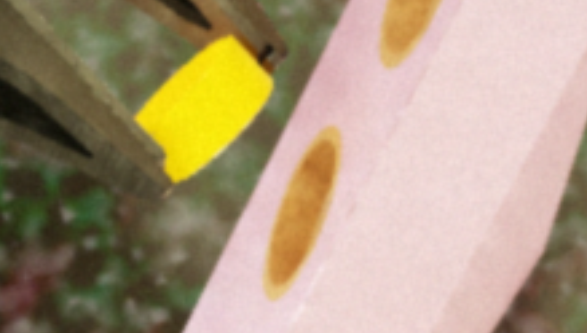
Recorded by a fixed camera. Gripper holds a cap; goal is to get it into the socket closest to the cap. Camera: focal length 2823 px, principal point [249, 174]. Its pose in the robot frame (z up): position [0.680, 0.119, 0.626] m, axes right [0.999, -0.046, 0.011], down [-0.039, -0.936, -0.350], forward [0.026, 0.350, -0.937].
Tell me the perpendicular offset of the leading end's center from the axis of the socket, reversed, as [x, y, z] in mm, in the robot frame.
[-3.2, -8.2, -1.8]
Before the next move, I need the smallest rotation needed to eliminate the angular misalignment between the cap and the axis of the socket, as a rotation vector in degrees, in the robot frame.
[6, -9, 23]
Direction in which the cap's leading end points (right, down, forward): [0.68, 0.71, 0.19]
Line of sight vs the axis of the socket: 75°
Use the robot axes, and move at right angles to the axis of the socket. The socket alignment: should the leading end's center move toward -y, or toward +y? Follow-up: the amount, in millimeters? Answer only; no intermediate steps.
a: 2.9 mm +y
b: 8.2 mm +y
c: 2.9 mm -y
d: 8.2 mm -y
d
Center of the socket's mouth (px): [301, 212]
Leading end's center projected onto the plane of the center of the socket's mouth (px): [315, 169]
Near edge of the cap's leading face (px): [237, 137]
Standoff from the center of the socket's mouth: 20.1 mm
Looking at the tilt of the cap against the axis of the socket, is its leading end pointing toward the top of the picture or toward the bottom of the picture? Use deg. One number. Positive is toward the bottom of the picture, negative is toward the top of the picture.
25
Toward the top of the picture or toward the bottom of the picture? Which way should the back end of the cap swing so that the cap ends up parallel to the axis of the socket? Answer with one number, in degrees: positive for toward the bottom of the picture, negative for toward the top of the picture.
25
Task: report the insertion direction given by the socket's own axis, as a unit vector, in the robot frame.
[0.90, -0.27, -0.33]
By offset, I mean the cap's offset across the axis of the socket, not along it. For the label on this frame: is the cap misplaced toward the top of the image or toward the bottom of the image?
Top
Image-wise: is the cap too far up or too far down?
Too far up
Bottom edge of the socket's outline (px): [274, 286]
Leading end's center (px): [222, 134]
